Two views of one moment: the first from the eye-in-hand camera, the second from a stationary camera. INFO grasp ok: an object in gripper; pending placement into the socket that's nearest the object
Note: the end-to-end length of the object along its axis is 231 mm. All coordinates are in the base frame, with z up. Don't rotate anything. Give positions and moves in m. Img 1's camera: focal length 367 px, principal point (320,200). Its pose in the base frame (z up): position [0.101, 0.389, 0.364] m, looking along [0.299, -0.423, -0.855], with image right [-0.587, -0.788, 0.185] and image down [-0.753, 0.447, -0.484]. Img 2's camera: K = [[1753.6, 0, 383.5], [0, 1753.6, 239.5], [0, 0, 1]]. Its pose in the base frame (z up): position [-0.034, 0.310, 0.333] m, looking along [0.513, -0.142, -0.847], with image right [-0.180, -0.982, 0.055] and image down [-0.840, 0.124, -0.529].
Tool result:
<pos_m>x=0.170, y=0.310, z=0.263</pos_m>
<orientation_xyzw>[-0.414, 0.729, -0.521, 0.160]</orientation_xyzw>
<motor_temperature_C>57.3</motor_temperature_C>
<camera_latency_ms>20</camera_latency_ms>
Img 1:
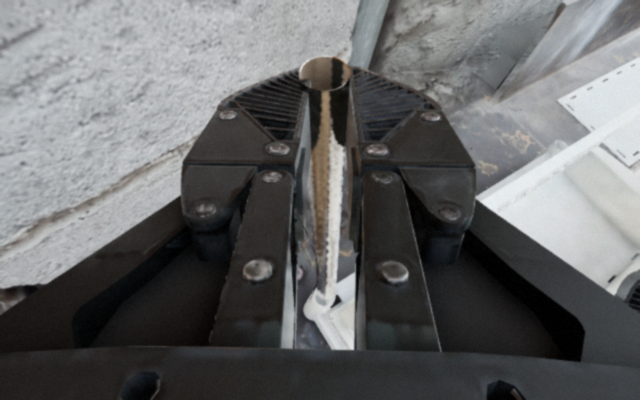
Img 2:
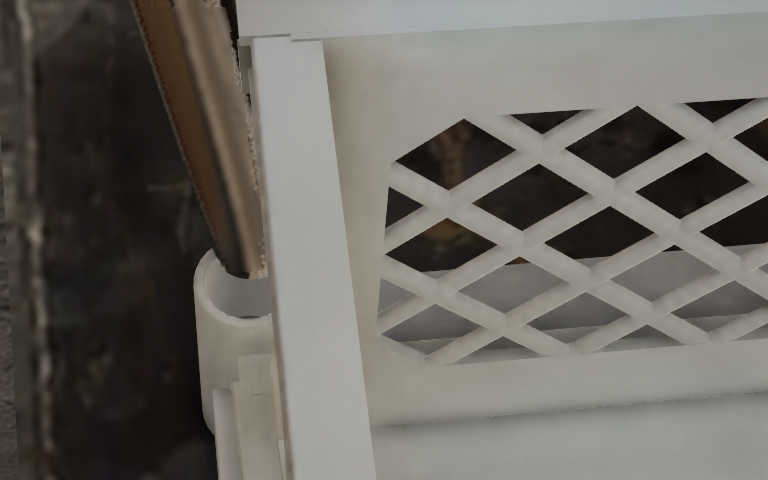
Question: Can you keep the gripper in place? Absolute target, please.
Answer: x=0.170, y=0.310, z=0.263
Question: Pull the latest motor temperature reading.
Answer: 57.3 C
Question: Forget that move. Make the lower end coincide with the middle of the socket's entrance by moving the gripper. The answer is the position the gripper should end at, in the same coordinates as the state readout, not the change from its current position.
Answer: x=0.168, y=0.312, z=0.254
